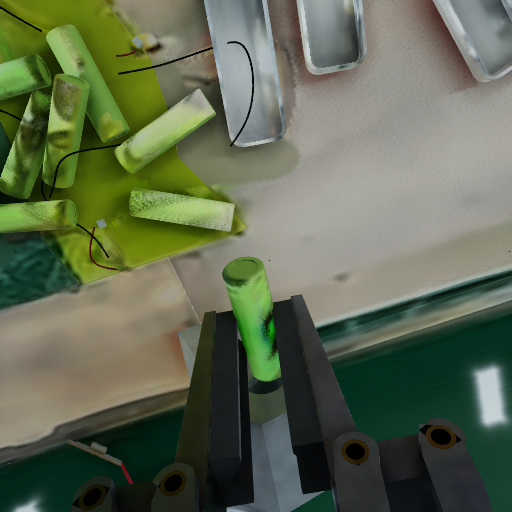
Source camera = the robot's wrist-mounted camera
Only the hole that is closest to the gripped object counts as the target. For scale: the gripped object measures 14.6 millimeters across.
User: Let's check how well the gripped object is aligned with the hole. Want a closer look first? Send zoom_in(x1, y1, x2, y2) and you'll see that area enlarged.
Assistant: zoom_in(180, 230, 410, 460)
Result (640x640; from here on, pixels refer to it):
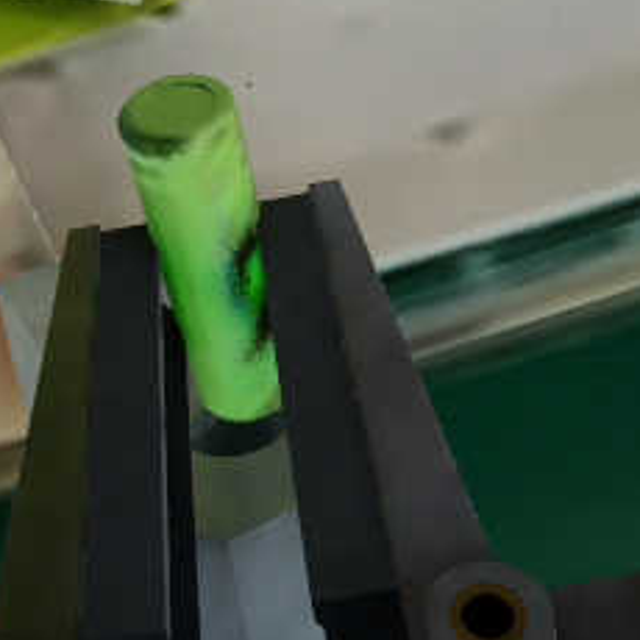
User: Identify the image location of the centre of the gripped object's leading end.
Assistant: x=247, y=382
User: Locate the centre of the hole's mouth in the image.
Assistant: x=236, y=425
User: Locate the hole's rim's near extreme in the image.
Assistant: x=242, y=455
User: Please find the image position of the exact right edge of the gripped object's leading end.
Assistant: x=296, y=371
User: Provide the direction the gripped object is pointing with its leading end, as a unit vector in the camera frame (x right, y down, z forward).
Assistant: [0.19, 0.79, 0.58]
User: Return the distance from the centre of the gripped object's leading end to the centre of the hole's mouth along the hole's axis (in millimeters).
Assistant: 4 mm
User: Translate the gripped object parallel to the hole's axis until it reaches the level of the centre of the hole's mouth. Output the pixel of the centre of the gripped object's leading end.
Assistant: x=251, y=406
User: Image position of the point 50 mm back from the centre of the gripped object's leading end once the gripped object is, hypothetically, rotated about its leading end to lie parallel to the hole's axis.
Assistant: x=181, y=57
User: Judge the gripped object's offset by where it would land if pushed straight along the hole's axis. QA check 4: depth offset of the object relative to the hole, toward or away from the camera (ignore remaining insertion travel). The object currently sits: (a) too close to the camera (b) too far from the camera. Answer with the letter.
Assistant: b
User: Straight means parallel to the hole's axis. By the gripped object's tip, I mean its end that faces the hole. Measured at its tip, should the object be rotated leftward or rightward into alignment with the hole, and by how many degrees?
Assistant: Leftward, 2°
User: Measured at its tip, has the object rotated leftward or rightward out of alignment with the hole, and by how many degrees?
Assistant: Rightward, 2°
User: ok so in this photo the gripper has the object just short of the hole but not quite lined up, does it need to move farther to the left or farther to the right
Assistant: farther to the left
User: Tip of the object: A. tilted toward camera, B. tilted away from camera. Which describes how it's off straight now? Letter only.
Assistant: B
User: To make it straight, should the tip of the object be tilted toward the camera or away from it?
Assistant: The tip should be tilted 21° toward the camera.
